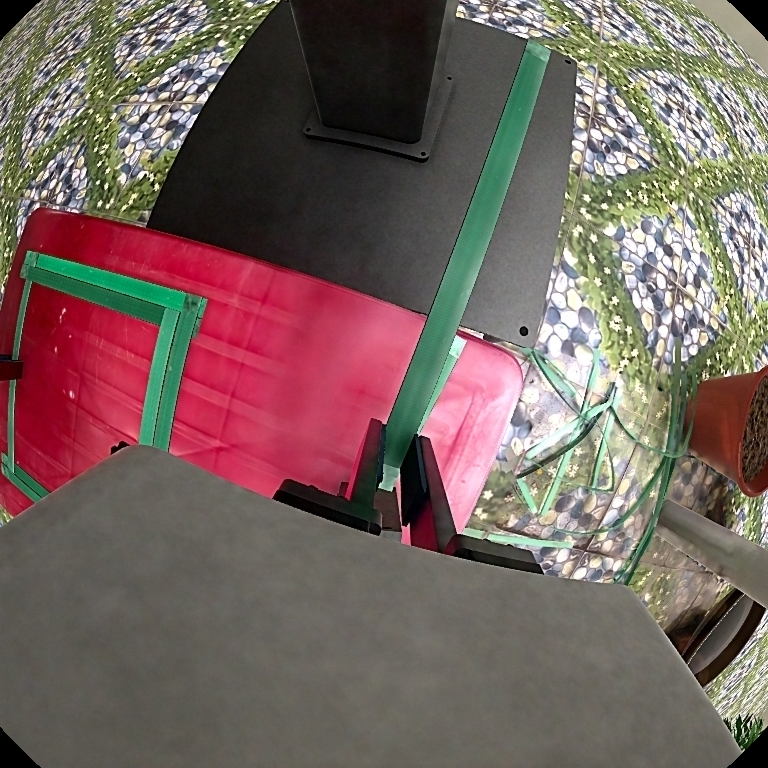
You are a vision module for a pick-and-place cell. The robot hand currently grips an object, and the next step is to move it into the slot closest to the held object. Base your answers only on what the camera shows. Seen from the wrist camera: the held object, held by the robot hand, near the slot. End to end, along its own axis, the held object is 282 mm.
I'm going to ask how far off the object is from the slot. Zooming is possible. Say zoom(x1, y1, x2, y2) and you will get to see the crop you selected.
zoom(300, 350, 510, 560)
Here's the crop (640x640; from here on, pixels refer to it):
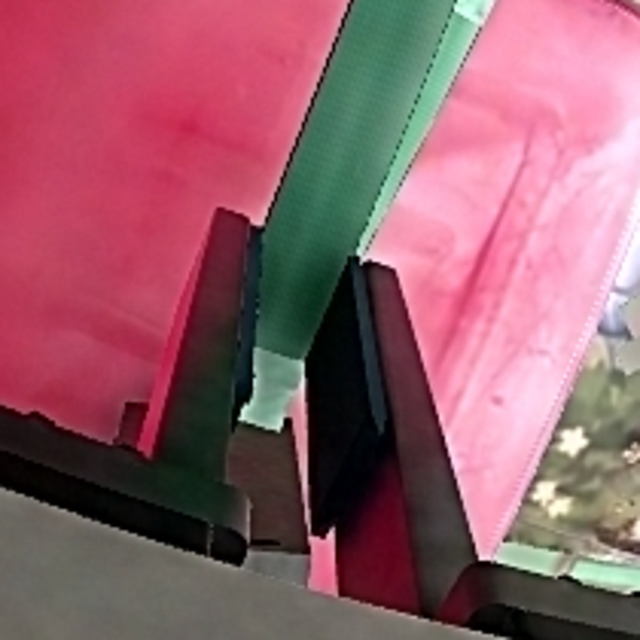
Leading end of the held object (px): (237, 417)
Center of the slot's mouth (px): (235, 540)
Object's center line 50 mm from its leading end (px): (344, 152)
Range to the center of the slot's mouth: 20.2 cm
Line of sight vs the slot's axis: 63 degrees
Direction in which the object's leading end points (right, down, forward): [-0.35, 0.92, 0.18]
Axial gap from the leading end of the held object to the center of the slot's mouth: 26 mm
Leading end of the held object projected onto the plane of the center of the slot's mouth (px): (222, 547)
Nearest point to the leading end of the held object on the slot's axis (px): (249, 411)
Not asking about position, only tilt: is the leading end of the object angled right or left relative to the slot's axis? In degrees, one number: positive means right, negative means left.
-15
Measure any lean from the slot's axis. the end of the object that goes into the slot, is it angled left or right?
left
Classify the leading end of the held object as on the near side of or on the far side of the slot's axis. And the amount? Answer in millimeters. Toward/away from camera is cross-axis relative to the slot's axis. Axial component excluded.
Near side, 4 mm
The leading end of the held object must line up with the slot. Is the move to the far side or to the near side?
Far side
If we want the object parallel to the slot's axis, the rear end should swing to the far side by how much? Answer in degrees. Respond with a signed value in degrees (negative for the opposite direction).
7
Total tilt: 16 degrees
